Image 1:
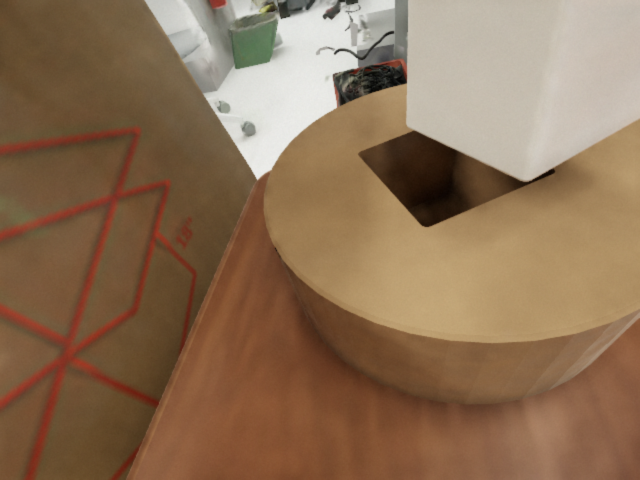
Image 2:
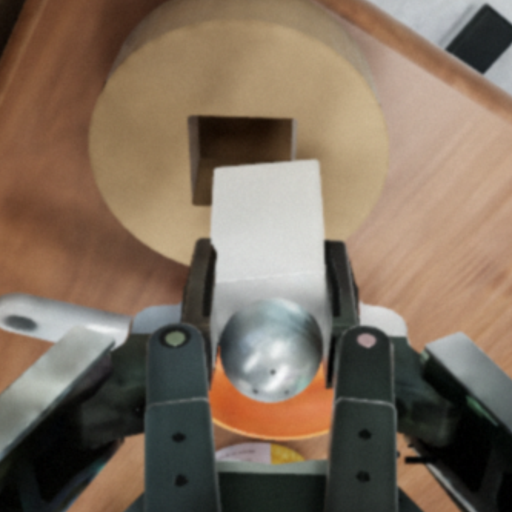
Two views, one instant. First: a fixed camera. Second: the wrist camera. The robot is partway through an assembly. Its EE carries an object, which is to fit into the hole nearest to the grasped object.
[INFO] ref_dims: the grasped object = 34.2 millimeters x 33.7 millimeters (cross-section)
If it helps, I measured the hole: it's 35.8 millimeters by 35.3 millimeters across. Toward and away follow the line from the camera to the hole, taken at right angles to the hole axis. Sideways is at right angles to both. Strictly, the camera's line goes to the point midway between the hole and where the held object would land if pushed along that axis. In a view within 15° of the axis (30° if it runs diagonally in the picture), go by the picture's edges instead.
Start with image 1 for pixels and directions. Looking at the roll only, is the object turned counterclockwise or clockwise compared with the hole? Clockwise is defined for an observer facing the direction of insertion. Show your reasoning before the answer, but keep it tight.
Across its leading end, its midline runs from (457, 102) to (593, 147)
Matched to the hole, that would run from (464, 99) to (584, 151)
So it's rolled about 7° counterclockwise
So: counterclockwise

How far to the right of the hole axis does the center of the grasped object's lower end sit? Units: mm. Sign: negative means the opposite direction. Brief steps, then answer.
Leading end at (514, 121), hole at (445, 161)
Gap along the axis ≈ 12.0 mm
Pushed straight in, it lands at (502, 165)
Its miss has a component of 57.5 px right
Scale that way ≈ 4.24 px/mm
Offset = 57.5 / 4.24 = 13.6 mm
So: 13.6

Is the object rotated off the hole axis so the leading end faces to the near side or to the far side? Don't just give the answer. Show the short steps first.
Leading end at (514, 121)
20 mm back along its center line: (533, 16)
If it were straight, that would be at (540, 17)
The difference has a component of 2.1 px to the far side
At about 1.96 px/mm, that's 2.1 / 1.96 = 1.1 mm
Its rear end leans asin(1.1 / 20) = 3° that way, so its leading end points to the near side
So: near side

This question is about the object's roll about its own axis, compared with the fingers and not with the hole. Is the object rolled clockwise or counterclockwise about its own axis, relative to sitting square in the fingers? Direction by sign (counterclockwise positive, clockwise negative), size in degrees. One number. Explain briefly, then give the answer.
Across its leading end, its midline runs from (457, 102) to (593, 147)
Square in the fingers, that would run from (465, 98) to (583, 152)
So it's rolled about 8° counterclockwise
So: 8

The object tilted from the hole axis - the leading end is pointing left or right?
right
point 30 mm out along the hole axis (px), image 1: (458, 35)
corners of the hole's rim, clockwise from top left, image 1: (356, 153), (460, 112), (558, 171), (424, 228)
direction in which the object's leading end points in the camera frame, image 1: [0.22, 0.71, 0.67]
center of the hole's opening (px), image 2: (243, 163)
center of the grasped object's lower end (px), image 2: (271, 207)
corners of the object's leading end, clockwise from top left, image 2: (213, 166), (318, 157), (325, 245), (227, 253)
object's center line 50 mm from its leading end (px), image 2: (271, 303)
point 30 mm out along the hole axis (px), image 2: (240, 216)
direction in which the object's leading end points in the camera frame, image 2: [-0.09, -0.51, 0.86]
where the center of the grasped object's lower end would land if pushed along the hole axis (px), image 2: (271, 187)

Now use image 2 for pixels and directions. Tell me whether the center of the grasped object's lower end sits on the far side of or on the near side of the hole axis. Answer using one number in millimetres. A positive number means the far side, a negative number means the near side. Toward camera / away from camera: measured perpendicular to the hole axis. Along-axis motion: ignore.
9.3

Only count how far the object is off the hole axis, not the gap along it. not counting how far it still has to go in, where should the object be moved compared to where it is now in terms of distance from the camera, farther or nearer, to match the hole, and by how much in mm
nearer, 9.3 mm
